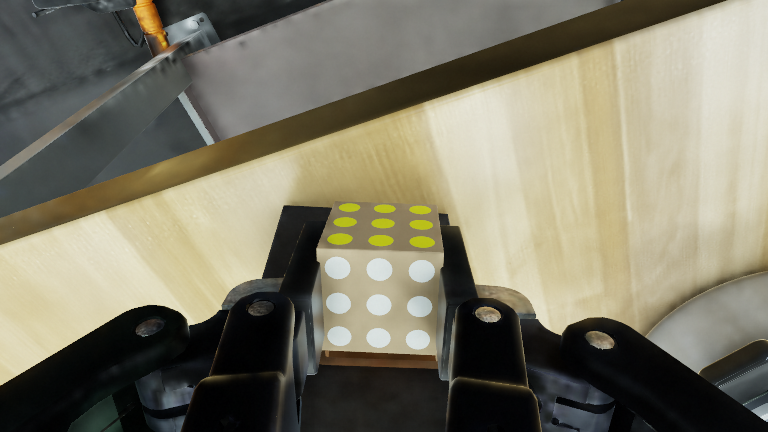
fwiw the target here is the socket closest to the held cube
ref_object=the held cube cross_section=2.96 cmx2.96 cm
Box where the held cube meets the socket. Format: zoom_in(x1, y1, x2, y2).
zoom_in(200, 112, 520, 432)
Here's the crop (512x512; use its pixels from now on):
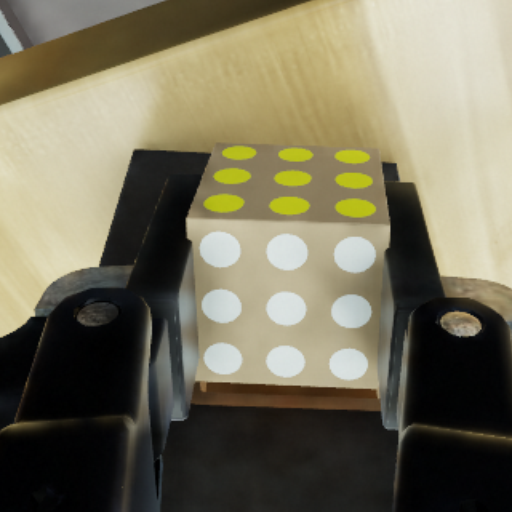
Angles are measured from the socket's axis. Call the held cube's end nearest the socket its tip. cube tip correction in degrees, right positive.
-4.0
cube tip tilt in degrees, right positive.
4.0
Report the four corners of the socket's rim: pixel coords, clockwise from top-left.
(214, 258), (378, 265), (400, 399), (199, 392)
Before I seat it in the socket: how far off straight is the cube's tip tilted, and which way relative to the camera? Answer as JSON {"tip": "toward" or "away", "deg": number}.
{"tip": "toward", "deg": 10.0}
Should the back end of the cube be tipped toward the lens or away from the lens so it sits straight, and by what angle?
Toward the lens, 10.0°
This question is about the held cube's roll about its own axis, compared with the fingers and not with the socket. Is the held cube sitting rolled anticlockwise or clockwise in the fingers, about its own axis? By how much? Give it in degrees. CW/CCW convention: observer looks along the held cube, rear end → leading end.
1.1° clockwise
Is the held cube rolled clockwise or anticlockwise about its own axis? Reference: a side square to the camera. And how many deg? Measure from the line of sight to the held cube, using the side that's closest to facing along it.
2.5° clockwise
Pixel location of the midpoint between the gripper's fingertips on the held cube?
(292, 225)
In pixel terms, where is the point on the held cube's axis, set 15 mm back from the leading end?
(291, 257)
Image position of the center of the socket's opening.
(298, 322)
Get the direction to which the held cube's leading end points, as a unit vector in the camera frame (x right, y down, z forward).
[-0.02, 0.92, 0.40]
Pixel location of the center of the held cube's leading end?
(290, 331)
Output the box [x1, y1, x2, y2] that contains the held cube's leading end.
[192, 282, 379, 391]
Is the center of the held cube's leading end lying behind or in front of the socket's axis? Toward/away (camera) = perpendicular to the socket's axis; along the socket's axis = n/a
In front
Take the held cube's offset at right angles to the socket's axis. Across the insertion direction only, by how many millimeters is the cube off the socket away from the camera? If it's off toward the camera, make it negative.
-8.5 mm
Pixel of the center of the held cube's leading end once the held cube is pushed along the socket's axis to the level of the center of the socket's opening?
(287, 355)
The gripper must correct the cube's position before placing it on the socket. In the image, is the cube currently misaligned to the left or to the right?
To the left
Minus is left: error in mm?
-1.4 mm
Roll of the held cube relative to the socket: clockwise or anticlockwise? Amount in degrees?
4.2° clockwise
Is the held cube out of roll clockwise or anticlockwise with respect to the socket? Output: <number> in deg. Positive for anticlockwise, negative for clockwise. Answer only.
-4.2
